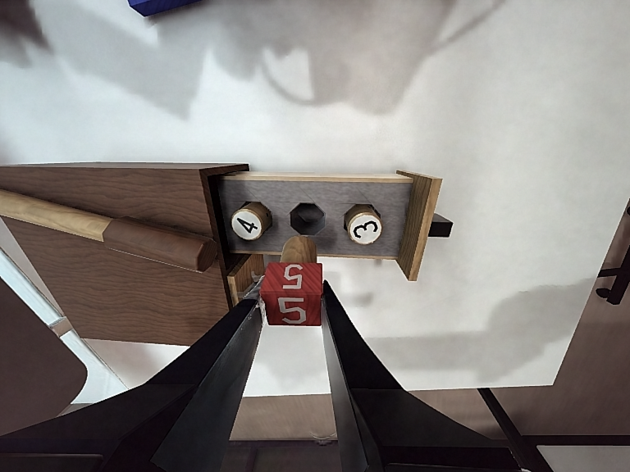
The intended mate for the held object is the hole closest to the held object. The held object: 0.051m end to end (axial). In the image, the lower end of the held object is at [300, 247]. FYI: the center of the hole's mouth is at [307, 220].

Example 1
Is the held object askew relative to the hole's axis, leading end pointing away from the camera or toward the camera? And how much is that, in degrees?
Toward, 12°
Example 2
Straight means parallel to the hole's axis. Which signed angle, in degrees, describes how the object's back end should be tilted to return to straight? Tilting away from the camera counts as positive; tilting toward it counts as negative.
-12°
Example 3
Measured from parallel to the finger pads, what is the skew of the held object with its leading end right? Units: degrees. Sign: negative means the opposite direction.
1
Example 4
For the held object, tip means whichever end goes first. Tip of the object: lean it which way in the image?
Right
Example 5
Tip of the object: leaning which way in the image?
Left
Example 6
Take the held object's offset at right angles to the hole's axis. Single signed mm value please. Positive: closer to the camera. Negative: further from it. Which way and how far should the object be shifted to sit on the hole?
12
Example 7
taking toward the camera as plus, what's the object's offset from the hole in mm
-12 mm
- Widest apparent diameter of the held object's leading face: 31 px
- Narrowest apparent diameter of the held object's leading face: 23 px
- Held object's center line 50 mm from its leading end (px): [293, 309]
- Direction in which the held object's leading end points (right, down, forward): [0.02, -0.60, 0.80]
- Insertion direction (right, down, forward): [0.07, -0.39, 0.92]
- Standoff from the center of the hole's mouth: 26 mm
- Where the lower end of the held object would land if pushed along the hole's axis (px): [305, 233]
